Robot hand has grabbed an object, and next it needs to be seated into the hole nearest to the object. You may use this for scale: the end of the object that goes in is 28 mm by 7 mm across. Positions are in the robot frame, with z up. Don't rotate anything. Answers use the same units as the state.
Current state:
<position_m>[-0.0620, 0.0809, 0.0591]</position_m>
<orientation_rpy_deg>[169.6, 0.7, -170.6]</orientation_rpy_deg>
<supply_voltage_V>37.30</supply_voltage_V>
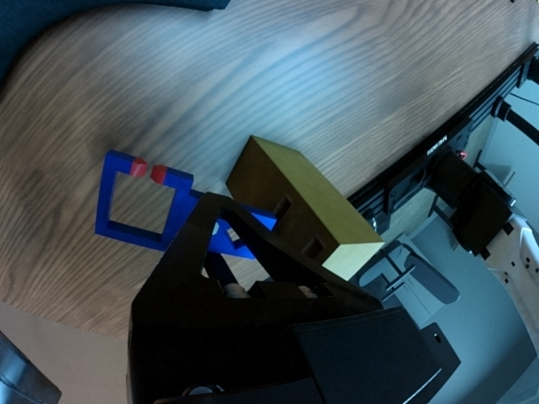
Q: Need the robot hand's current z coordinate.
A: 0.0591
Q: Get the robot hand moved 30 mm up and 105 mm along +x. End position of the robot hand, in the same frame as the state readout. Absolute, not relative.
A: [0.0430, 0.0809, 0.0891]
